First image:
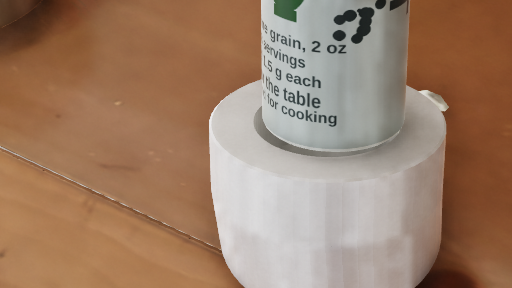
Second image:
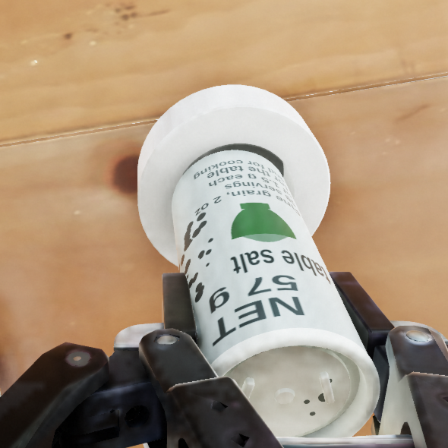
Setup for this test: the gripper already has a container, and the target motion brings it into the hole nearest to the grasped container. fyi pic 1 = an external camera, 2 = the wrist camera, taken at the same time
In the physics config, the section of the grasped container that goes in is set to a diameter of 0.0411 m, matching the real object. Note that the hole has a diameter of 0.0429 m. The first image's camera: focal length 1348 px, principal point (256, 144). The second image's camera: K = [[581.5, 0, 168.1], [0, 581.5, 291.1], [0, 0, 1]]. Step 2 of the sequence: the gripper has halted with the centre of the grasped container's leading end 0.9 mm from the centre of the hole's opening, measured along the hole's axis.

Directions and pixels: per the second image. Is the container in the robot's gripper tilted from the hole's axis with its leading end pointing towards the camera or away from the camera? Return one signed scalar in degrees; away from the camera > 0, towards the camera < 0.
-0.3

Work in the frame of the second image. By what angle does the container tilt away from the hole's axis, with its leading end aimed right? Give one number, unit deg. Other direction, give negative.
+0.3
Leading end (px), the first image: (333, 119)
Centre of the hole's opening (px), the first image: (327, 120)
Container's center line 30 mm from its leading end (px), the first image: (335, 24)
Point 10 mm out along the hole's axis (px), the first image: (327, 89)
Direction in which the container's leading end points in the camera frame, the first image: [0.01, 0.88, 0.48]
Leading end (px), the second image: (229, 203)
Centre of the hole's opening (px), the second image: (234, 200)
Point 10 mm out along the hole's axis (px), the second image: (238, 214)
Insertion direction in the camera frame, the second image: [-0.05, -0.59, 0.80]
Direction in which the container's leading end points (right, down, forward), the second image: [-0.05, -0.60, 0.80]
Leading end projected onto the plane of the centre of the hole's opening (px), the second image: (228, 201)
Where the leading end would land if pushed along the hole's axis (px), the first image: (333, 122)
